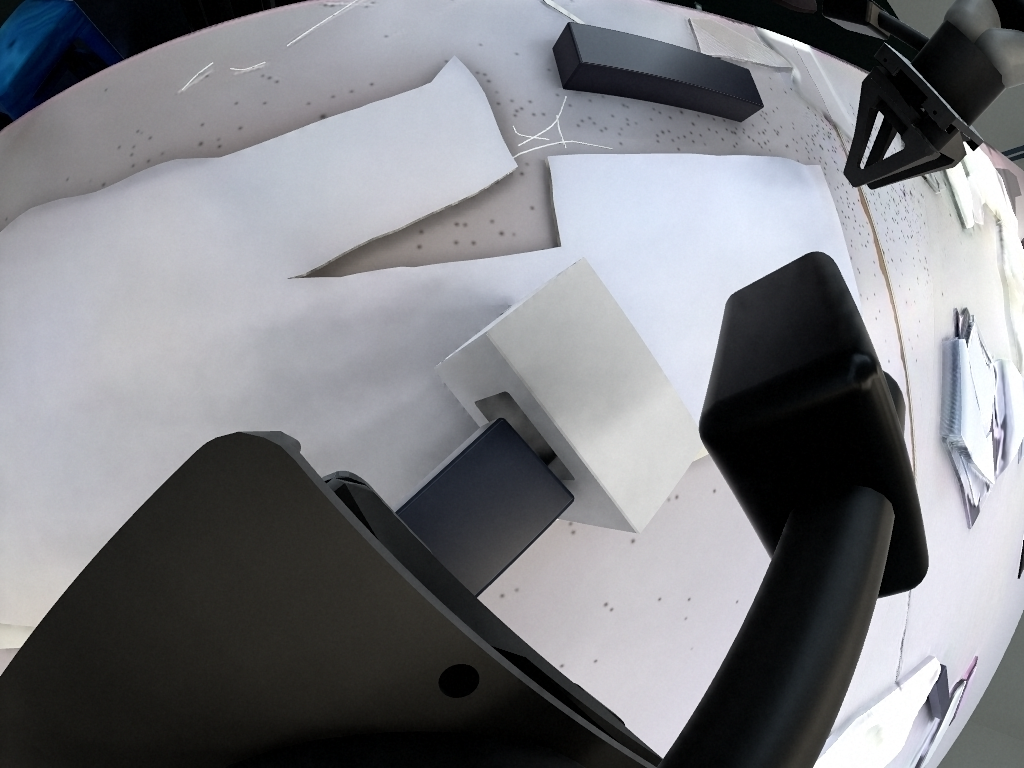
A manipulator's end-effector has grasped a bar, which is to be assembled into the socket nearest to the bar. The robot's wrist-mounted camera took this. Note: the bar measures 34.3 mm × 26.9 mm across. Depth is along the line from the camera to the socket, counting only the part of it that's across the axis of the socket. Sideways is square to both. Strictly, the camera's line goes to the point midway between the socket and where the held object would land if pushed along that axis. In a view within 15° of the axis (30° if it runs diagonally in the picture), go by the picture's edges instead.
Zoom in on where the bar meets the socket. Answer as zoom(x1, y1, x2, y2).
zoom(350, 320, 610, 580)
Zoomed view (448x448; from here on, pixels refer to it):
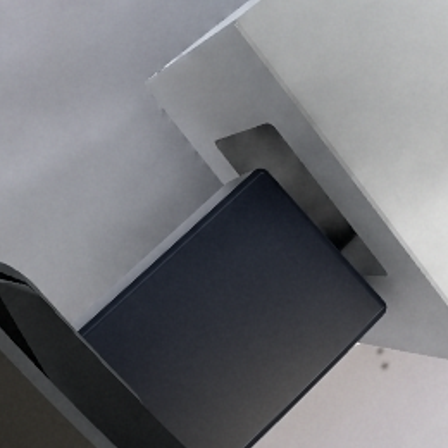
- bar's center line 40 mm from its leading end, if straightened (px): [152, 389]
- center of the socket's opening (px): [296, 205]

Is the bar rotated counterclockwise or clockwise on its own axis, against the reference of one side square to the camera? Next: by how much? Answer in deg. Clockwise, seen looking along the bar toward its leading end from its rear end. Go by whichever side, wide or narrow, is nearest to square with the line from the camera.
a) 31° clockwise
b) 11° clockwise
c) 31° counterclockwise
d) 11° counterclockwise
b
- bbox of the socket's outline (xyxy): [212, 121, 390, 276]
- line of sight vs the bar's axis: 77°
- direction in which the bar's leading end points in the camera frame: [0.71, -0.63, 0.32]

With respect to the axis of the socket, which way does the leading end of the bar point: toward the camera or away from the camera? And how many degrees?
toward, 7°

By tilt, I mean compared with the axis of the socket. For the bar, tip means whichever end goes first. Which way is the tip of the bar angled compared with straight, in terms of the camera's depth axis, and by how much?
Toward the camera, 7°
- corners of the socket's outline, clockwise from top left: [212, 141], [270, 121], [390, 276], [316, 272]
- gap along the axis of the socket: 2 mm
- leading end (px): [306, 239]

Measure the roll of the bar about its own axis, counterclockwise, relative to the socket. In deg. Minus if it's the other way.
+8
